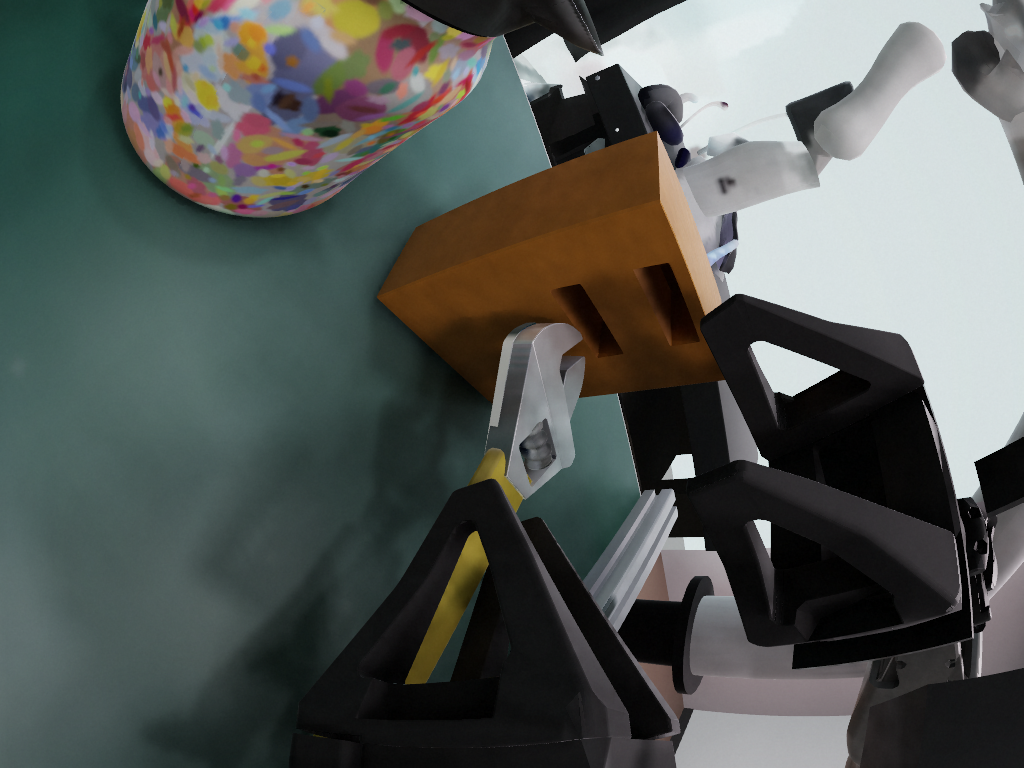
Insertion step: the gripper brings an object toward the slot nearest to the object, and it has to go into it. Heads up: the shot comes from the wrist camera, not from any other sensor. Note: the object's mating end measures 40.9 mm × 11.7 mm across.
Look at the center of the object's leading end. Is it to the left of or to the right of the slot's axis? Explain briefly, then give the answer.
Leading end at (570, 332), slot at (589, 324)
Gap along the axis ≈ 2.3 mm
Pushed straight in, it lands at (570, 328)
Its miss has a component of 17.3 px to the left
Scale that way ≈ 2.62 px/mm
Offset = 17.3 / 2.62 = 6.6 mm
=> left

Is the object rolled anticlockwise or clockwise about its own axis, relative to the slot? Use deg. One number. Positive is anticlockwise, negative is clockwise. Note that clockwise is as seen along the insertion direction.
-4

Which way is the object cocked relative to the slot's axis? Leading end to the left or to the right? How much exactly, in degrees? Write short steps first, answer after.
Leading end at (570, 332)
50 mm back along its center line: (512, 438)
If it were straight, that would be at (545, 452)
The difference has a component of 34.3 px to the left
At about 3.09 px/mm, that's 34.3 / 3.09 = 11.1 mm
Its tail end leans asin(11.1 / 50) = 13° that way, so its leading end points to the right
=> right, 13 degrees

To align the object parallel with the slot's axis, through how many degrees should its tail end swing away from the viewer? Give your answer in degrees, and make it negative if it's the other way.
3

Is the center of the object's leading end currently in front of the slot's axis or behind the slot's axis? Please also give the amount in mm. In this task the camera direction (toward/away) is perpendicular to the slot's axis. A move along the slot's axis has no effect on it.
behind, 4.4 mm

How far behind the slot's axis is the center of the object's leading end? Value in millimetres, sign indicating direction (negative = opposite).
4.4
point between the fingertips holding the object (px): (499, 505)
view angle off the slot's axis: 50 degrees
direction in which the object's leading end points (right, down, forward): [0.44, -0.74, 0.51]
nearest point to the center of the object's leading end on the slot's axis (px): (588, 328)
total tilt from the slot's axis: 13 degrees
